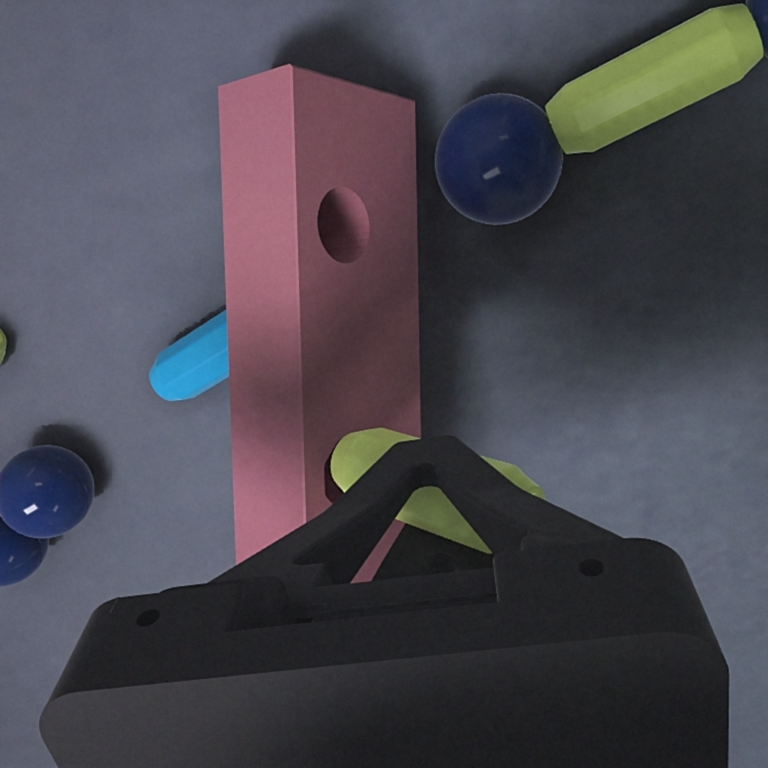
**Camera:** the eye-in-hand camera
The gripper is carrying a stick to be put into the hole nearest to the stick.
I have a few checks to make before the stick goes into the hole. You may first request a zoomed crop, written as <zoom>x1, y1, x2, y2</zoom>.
<zoom>230, 350, 430, 550</zoom>
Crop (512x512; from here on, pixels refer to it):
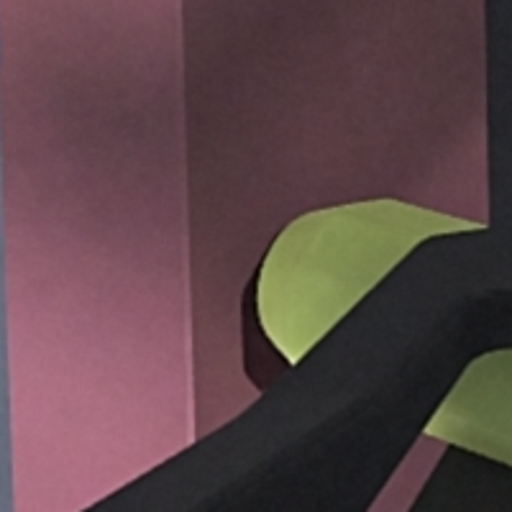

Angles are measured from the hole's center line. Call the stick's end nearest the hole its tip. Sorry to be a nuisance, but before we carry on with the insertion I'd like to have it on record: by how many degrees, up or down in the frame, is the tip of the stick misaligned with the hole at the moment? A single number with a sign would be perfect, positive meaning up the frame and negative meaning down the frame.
+8°

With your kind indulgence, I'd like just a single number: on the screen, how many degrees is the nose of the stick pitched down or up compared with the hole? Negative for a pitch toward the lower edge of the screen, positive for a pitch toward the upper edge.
+8°

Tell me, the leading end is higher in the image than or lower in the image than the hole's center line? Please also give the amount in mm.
Higher, 3.6 mm

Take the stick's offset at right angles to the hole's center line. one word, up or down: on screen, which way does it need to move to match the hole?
down

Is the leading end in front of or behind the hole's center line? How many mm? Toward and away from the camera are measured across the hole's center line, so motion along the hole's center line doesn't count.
In front, 7.0 mm

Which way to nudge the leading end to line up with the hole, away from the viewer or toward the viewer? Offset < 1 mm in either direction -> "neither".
Away

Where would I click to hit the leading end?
(306, 280)

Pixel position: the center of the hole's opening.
(308, 317)

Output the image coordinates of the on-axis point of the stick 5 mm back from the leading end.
(344, 292)

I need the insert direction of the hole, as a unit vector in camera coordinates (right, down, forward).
[-0.76, -0.04, 0.65]

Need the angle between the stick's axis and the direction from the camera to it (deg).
49 deg

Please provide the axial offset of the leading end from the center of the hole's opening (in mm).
5.4 mm

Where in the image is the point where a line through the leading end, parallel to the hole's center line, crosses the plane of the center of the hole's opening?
(266, 274)

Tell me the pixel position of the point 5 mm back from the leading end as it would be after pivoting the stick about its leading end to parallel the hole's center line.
(345, 285)
